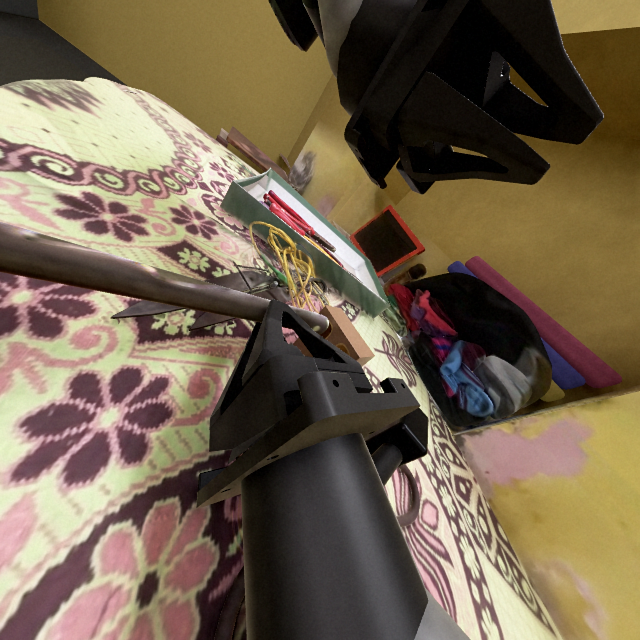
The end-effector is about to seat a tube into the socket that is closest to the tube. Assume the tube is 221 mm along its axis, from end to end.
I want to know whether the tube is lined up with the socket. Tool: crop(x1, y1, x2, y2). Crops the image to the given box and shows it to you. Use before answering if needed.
crop(270, 270, 370, 370)
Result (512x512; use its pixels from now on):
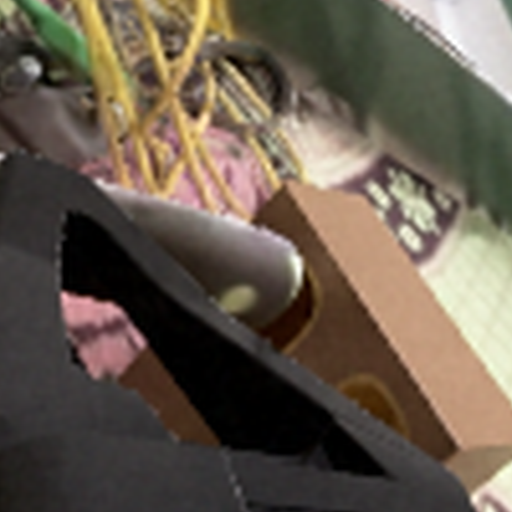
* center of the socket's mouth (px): (274, 305)
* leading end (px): (270, 284)
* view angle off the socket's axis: 42°
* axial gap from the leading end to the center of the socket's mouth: 2.1 mm
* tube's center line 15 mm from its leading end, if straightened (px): (216, 278)
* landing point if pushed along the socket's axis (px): (277, 284)
